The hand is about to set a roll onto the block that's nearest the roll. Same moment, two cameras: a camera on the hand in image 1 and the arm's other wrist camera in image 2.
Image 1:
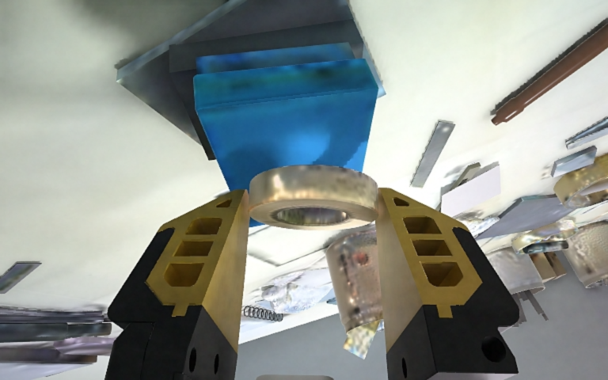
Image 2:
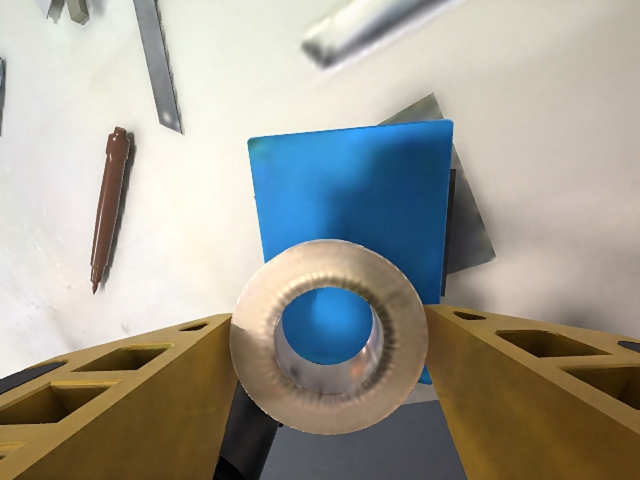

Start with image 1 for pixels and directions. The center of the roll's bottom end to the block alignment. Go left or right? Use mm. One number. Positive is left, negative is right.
6
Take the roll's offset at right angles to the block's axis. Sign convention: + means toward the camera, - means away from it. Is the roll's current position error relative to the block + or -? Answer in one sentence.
The error is +.
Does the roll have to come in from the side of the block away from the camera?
No
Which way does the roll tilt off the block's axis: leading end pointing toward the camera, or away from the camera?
Toward
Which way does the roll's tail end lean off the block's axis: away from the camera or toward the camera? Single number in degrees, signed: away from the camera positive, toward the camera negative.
12
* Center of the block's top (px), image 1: (296, 171)
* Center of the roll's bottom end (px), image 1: (313, 187)
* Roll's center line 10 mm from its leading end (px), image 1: (312, 210)
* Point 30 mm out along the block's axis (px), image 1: (309, 228)
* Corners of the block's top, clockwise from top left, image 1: (195, 111), (381, 80), (356, 208), (242, 230)
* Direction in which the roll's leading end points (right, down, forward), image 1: [0.03, -0.95, 0.31]
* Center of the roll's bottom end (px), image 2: (327, 321)
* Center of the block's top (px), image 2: (346, 272)
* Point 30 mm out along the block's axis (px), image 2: (333, 323)
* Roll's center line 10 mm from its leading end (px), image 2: (328, 336)
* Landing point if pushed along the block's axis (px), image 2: (335, 295)
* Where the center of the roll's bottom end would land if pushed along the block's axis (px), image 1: (305, 157)
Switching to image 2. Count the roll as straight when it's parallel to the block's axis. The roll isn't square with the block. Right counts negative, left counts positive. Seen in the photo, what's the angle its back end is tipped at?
-9°
